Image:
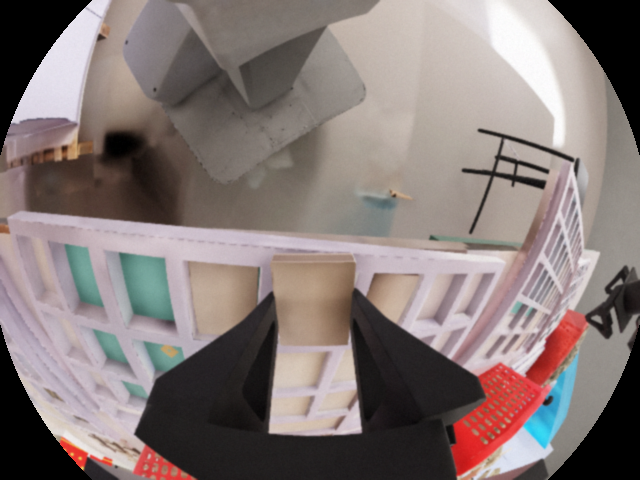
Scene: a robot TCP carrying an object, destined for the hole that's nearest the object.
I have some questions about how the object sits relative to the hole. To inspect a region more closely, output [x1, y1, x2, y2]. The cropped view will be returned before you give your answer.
[180, 150, 420, 390]
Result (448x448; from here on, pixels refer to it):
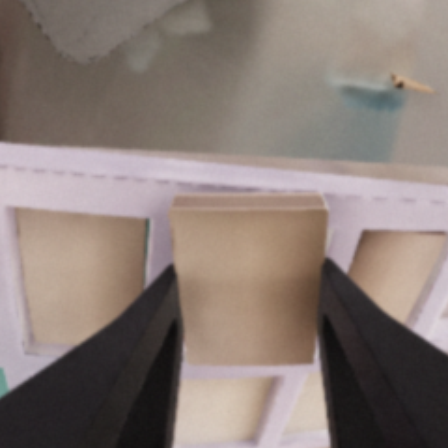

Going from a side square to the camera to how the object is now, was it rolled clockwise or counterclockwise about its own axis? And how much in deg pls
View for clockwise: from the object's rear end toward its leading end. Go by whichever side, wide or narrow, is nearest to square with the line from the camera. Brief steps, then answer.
Across its leading end, its midline runs from (183, 277) to (316, 276)
Square to the camera, that would run from (182, 276) to (316, 277)
So it's rolled about 1° counterclockwise
Final answer: Counterclockwise, 1°

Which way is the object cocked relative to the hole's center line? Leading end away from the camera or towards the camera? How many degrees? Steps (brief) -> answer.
Leading end at (249, 277)
10 mm back along its center line: (249, 299)
If it were straight, that would be at (258, 300)
The difference has a component of 2.7 px towards the camera
At about 2.78 px/mm, that's 2.7 / 2.78 = 1.0 mm
Its rear end leans asin(1.0 / 10) = 6° that way, so its leading end points away from the camera
Final answer: Away, 6°

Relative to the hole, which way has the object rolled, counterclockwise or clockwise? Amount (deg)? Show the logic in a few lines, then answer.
Across its leading end, its midline runs from (183, 277) to (316, 276)
Matched to the hole, that would run from (183, 266) to (314, 286)
So it's rolled about 11° counterclockwise
Final answer: Counterclockwise, 11°

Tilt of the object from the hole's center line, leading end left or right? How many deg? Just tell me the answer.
Right, 12°

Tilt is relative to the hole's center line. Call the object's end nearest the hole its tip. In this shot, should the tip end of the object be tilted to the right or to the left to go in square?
It should be tilted to the left.

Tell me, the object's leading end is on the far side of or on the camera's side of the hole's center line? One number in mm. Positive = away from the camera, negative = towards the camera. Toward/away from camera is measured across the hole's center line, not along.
-16.0

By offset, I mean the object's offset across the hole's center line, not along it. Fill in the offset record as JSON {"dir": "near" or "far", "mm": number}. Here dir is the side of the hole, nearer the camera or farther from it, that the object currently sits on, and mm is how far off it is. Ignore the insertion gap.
{"dir": "near", "mm": 16.0}
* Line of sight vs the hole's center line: 43°
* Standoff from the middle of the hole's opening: 6.9 mm
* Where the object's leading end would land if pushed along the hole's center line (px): (244, 263)
